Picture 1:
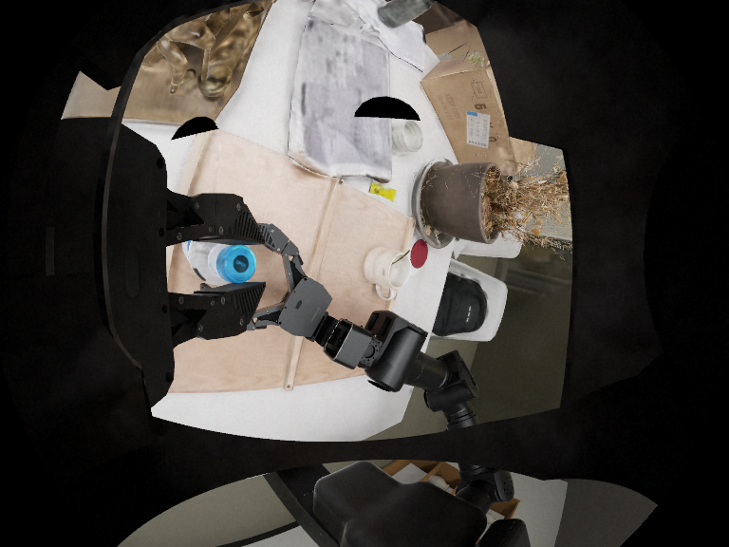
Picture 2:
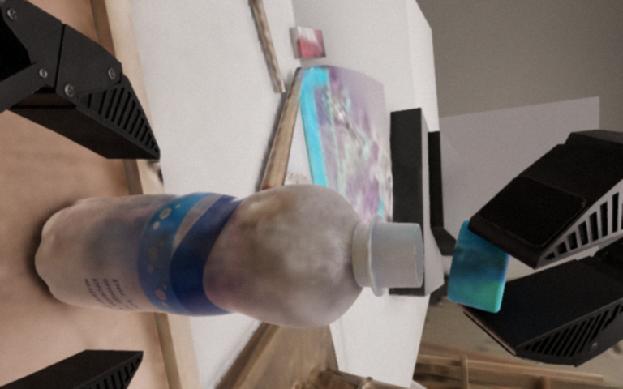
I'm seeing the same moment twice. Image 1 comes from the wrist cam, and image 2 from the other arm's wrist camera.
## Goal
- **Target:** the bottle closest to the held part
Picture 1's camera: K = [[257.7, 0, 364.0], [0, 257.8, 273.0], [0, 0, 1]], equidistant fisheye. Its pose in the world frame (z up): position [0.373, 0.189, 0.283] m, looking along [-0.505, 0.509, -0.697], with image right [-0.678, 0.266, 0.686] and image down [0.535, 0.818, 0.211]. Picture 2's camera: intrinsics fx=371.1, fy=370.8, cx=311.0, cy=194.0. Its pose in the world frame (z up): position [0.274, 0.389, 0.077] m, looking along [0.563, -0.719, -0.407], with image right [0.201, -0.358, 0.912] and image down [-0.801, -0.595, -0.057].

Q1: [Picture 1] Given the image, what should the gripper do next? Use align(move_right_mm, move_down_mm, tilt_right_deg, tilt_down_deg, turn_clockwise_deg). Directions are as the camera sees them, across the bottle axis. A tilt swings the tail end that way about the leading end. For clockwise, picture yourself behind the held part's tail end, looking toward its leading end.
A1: align(-0.6, 1.8, -11, 8, 0)
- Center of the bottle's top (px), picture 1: (228, 263)
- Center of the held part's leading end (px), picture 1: (232, 263)
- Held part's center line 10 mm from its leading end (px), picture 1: (237, 263)
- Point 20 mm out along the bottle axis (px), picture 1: (233, 267)
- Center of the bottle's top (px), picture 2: (419, 254)
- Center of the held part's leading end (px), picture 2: (457, 260)
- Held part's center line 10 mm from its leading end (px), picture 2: (485, 266)
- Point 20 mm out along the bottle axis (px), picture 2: (474, 255)
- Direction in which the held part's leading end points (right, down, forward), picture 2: [-0.86, -0.17, 0.48]
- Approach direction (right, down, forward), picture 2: [-0.91, 0.06, 0.41]
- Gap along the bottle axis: 13.8 mm
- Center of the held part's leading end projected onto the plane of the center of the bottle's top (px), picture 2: (419, 259)
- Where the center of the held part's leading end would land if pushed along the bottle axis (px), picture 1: (228, 261)
